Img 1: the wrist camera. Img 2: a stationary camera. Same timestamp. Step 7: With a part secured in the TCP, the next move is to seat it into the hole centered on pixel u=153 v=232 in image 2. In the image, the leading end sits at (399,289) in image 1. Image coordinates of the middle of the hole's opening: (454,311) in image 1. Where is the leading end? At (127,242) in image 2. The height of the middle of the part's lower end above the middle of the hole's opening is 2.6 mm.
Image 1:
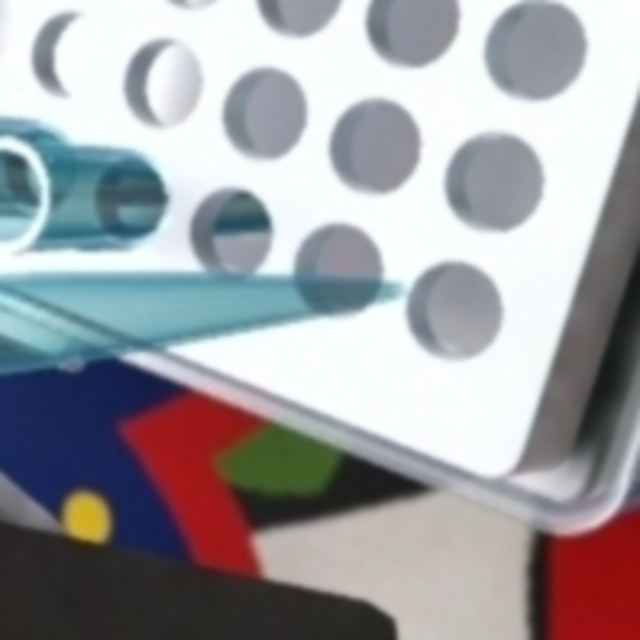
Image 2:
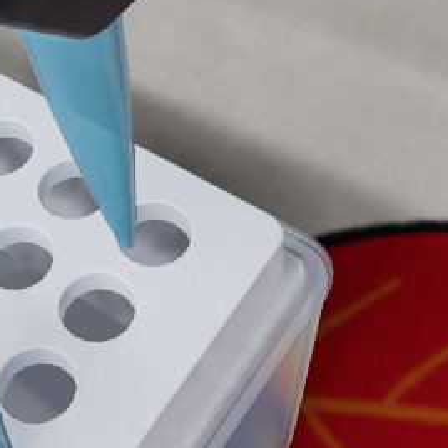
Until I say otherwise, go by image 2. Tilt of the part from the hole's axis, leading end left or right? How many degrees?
Right, 2°
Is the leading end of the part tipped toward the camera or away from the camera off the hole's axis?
Away
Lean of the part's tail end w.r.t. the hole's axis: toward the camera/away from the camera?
Toward
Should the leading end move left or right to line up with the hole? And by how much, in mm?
Right, 2.8 mm
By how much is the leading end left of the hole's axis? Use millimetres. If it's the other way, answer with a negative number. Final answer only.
2.8
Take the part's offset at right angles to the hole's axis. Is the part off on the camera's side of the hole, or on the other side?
the camera's side
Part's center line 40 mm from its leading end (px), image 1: (26,321)
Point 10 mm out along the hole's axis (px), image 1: (397,315)
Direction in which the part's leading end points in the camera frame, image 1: [0.81, -0.06, 0.58]
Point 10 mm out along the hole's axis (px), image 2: (150,180)
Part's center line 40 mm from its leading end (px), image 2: (82,68)
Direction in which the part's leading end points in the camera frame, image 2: [0.19, 0.42, 0.89]
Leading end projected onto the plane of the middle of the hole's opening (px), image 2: (129,255)
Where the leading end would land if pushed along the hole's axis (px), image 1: (413,289)
